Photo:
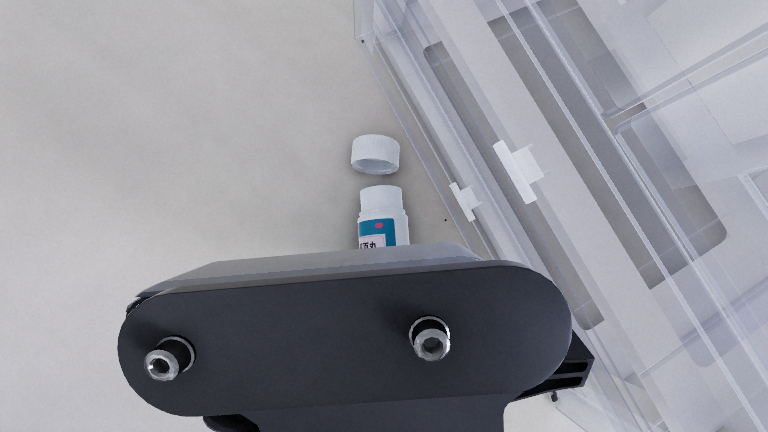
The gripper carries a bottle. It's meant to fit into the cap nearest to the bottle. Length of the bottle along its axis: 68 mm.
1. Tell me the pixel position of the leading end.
(380, 191)
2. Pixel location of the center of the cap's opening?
(374, 166)
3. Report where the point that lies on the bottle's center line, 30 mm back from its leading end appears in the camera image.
(383, 231)
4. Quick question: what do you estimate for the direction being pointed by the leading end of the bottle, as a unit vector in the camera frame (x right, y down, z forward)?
[-0.07, -0.98, 0.17]
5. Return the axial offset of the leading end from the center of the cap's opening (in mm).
18.0 mm
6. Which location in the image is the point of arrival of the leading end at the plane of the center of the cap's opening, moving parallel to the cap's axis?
(382, 168)
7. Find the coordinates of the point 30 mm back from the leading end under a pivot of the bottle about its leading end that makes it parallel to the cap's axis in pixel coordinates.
(378, 231)
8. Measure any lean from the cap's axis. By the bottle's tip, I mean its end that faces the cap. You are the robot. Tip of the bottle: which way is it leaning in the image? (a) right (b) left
b
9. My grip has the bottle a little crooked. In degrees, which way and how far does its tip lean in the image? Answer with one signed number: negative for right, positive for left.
7.4°
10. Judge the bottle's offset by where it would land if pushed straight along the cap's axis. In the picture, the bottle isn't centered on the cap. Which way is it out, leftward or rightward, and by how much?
Rightward, 5.8 mm
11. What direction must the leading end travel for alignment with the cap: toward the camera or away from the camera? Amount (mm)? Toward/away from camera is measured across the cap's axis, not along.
Hard to tell from this view: somewhere between 7.0 mm toward and 3.0 mm away. A closer look or another angle would help.
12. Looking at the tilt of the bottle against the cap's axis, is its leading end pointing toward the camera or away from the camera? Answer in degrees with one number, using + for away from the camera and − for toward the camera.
1.2
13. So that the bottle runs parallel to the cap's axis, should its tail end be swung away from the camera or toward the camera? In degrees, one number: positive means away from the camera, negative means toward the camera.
1.2
